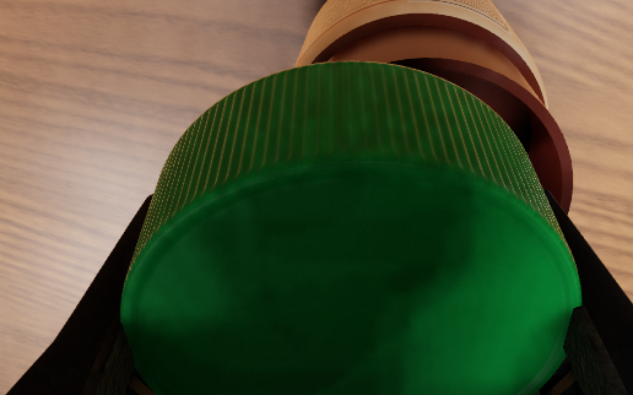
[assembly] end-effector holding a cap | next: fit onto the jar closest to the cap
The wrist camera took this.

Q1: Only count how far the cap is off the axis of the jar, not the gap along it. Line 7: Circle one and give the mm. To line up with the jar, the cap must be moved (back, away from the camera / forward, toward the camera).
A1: Back, away from the camera, 1 mm
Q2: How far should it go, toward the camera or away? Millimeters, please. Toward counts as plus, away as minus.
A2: -1 mm
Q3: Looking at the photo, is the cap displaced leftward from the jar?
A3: Yes
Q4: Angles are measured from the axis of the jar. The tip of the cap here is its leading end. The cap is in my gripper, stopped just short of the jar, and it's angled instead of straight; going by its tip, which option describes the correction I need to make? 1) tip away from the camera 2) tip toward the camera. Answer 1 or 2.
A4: 1
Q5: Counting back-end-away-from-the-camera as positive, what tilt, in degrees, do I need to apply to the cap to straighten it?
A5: -7 degrees
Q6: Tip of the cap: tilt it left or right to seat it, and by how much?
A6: Right by 4°
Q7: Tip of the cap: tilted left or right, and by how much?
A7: Left by 4°
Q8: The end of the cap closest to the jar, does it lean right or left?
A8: It leans left.
